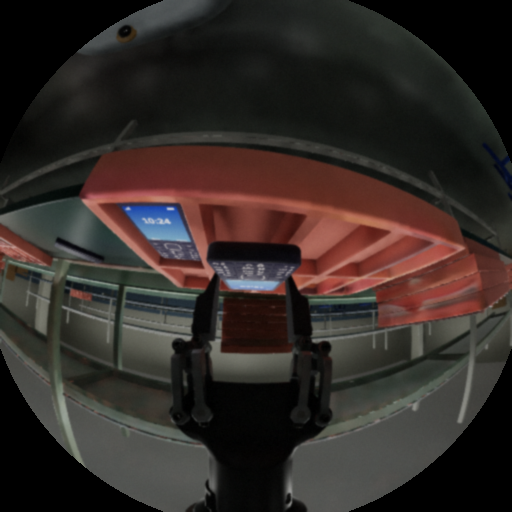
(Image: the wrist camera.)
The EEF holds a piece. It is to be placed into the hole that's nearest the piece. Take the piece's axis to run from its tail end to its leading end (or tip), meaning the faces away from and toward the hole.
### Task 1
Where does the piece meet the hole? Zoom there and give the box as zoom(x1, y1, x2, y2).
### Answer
zoom(150, 80, 420, 350)
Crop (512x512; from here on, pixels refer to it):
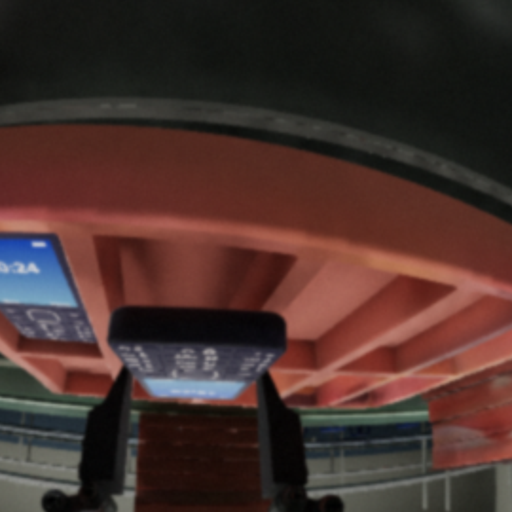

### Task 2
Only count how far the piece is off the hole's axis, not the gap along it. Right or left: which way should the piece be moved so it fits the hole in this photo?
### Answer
left

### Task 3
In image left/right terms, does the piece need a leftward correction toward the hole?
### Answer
Yes

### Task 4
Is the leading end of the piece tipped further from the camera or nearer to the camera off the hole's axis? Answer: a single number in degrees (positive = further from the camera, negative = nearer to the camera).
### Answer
-2.7

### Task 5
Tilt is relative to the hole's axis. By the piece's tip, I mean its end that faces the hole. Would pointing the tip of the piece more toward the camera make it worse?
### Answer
Yes

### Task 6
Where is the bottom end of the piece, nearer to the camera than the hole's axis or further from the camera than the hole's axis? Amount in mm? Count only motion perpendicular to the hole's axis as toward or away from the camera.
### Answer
Hard to tell from this view: somewhere between 6.0 mm nearer and 6.0 mm further. I'd look again from closer, or from another side.

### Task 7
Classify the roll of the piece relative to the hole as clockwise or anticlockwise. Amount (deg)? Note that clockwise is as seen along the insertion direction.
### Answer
anticlockwise, 6.3 deg

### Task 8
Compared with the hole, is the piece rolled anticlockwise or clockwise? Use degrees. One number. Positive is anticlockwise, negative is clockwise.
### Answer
6.3

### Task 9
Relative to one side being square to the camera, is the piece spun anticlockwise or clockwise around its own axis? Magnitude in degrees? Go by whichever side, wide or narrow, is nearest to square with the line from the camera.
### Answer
clockwise, 0.5 deg

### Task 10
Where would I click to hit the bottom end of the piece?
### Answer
(195, 355)

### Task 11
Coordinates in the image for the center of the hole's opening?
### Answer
(178, 325)

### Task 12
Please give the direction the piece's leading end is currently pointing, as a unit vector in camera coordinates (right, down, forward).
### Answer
[0.03, -0.95, 0.30]

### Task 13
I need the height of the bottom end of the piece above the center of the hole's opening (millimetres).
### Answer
13.7 mm

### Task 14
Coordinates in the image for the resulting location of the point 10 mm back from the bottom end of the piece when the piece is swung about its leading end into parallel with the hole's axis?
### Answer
(194, 375)

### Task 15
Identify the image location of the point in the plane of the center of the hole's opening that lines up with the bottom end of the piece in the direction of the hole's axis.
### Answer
(196, 327)
